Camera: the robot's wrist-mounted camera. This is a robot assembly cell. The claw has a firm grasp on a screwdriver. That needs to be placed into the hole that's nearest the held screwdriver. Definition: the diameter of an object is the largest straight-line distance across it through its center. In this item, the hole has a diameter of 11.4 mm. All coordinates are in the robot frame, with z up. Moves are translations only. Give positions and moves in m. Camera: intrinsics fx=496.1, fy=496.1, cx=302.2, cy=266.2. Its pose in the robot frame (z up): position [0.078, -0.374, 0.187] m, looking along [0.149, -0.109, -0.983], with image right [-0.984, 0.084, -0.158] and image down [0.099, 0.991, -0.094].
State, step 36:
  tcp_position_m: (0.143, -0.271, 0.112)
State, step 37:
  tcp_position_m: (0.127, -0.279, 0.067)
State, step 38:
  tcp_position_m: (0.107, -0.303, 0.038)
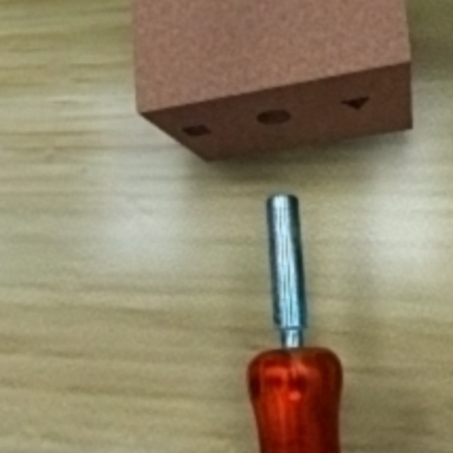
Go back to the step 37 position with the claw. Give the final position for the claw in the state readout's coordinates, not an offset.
(0.127, -0.279, 0.067)
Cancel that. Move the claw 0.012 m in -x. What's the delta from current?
(-0.012, 0.000, 0.000)
